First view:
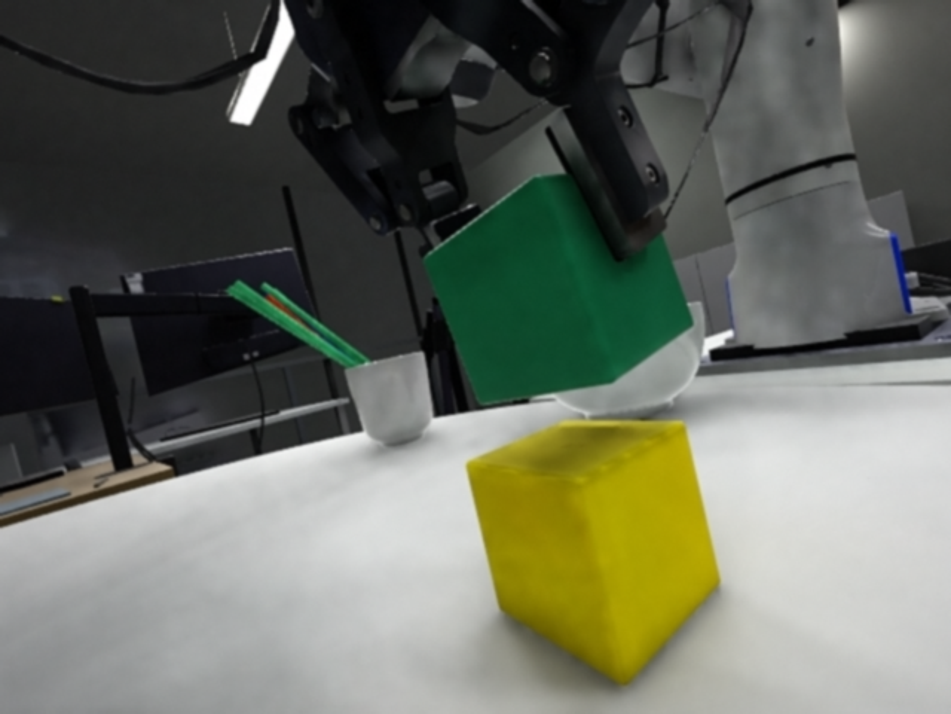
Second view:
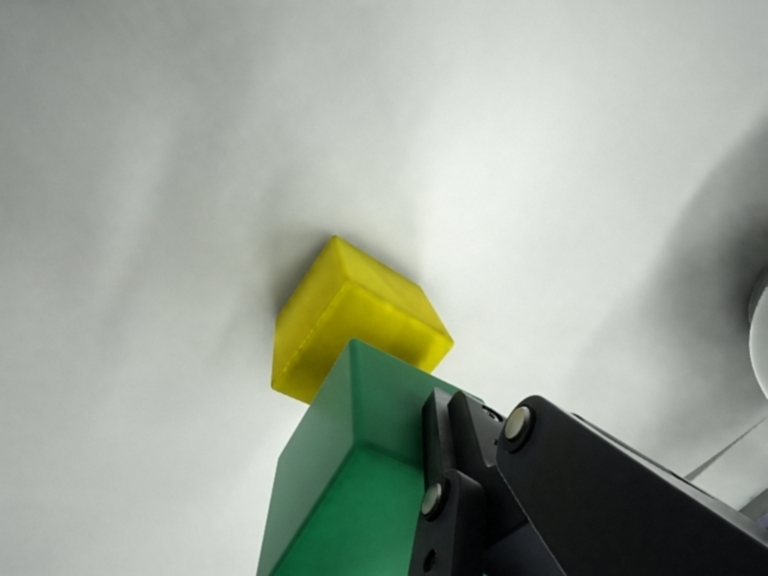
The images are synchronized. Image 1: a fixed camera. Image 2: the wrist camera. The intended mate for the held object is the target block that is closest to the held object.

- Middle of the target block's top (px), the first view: [569, 441]
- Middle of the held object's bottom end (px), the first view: [584, 367]
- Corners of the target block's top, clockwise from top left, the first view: [462, 461], [564, 419], [686, 419], [577, 480]
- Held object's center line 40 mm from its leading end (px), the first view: [538, 244]
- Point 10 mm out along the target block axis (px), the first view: [561, 410]
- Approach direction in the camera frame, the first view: [0.23, 0.97, 0.01]
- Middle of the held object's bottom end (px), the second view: [380, 428]
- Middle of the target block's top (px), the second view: [365, 366]
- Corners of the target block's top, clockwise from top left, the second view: [345, 281], [457, 344], [380, 436], [268, 390]
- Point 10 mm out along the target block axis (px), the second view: [369, 384]
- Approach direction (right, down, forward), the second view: [-0.18, -0.43, 0.89]
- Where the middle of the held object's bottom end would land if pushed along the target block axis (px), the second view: [370, 387]
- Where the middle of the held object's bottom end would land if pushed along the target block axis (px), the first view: [600, 435]
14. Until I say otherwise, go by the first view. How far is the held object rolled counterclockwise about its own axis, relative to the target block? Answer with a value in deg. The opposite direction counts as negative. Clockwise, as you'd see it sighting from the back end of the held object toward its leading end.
4.6
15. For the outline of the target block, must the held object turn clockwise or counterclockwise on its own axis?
Clockwise
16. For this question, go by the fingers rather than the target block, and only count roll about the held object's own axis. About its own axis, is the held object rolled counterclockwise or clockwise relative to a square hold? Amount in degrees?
Counterclockwise, 1.3 degrees
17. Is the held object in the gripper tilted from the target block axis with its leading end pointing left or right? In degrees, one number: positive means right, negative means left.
7.4
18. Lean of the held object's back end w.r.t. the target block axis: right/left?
Left
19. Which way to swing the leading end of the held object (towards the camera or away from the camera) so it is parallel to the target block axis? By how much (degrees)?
Towards, 4.0 degrees
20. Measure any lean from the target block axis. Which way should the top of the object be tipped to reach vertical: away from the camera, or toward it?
away
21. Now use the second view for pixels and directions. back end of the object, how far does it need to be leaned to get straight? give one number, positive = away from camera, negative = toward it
+7.6°
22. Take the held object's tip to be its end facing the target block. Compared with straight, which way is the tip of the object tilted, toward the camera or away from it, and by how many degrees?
Away from the camera, 7.6°
